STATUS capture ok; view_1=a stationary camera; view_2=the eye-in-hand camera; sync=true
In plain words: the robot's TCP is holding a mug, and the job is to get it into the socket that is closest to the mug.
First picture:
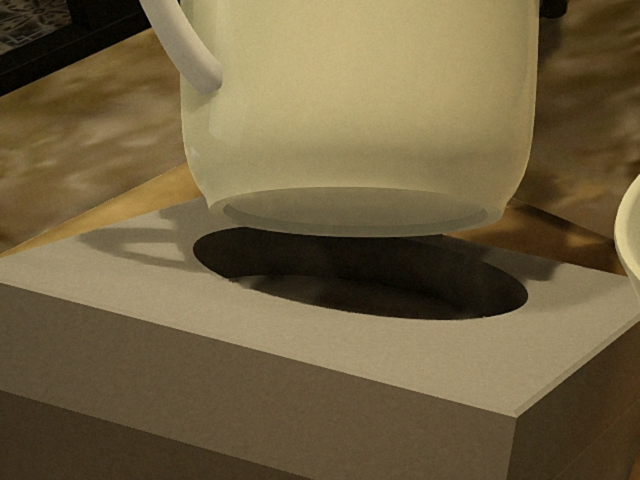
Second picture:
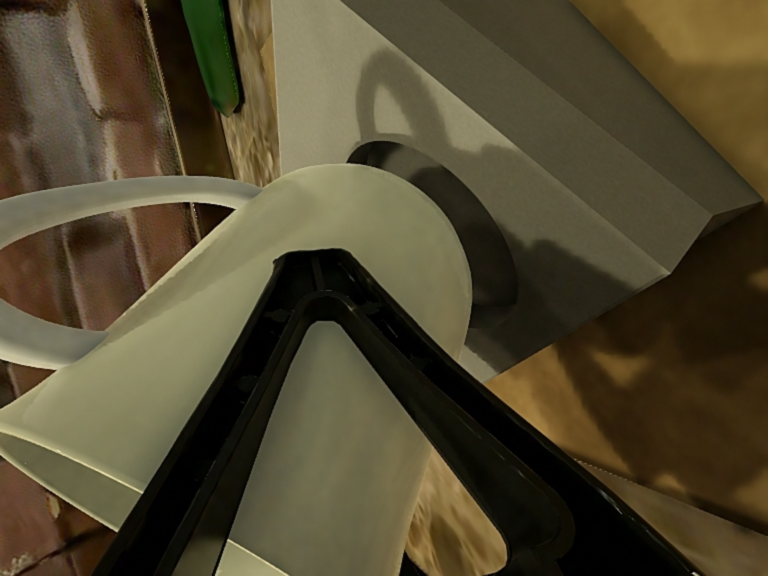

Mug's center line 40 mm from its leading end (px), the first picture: (359, 35)
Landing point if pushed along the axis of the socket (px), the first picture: (346, 277)
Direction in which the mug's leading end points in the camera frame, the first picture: [-0.02, 0.99, -0.16]
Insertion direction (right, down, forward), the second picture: [0.68, -0.61, 0.40]
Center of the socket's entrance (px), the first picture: (360, 269)
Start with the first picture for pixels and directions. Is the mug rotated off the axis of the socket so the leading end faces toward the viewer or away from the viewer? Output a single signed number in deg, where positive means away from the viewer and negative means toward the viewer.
-22.3
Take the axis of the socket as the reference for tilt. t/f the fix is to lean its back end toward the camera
true
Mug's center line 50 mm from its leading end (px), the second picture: (297, 367)
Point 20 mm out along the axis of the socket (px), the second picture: (380, 279)
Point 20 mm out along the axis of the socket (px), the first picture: (373, 182)
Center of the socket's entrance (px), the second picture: (421, 243)
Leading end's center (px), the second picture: (370, 249)
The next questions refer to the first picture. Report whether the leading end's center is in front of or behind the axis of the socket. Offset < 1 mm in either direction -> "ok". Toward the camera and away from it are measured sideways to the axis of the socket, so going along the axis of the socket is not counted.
In front
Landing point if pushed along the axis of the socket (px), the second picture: (399, 225)
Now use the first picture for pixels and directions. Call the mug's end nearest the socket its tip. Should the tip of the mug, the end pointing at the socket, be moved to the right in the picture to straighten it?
No
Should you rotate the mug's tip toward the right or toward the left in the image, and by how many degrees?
Toward the left, 7.1°
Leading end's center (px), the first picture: (355, 213)
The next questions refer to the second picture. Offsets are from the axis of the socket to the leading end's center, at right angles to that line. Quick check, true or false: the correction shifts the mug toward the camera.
True
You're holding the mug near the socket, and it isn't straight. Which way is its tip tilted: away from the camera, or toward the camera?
away
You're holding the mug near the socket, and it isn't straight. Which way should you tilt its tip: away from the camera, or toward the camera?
toward
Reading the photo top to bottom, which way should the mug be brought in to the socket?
Toward the bottom
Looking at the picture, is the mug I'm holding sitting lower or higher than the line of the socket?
higher
